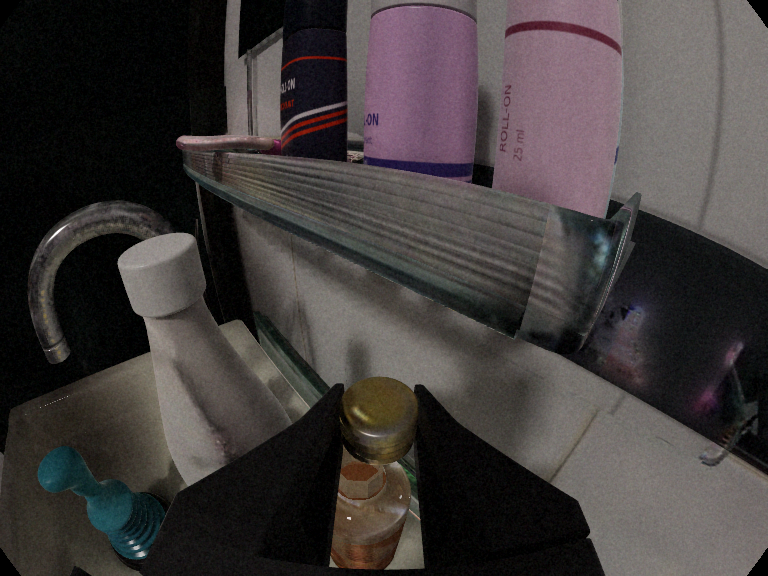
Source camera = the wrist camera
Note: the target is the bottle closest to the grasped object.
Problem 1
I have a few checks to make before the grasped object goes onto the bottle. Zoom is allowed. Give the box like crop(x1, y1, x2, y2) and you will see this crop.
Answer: crop(290, 350, 460, 520)
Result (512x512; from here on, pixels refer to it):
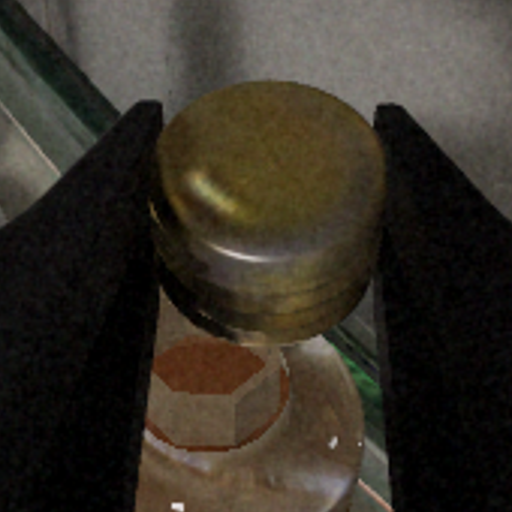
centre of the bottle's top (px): [204, 337]
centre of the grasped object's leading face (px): [264, 249]
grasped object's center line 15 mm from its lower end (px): [267, 179]
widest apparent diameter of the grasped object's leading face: 222 px
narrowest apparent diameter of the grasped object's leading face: 184 px
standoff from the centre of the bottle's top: 17.3 mm
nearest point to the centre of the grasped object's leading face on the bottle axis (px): [199, 266]
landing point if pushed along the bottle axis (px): [262, 321]
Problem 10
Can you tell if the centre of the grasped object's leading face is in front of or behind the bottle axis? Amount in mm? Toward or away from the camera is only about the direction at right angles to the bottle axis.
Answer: behind, 2.4 mm
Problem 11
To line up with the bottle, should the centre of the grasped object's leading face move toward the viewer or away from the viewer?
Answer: toward
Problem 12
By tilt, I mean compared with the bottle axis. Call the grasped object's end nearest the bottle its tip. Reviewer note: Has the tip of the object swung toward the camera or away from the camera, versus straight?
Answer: The tip has swung 5° away from the camera.
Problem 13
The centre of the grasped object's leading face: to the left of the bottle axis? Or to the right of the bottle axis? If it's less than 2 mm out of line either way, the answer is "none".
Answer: right
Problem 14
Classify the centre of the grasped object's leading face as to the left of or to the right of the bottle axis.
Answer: right
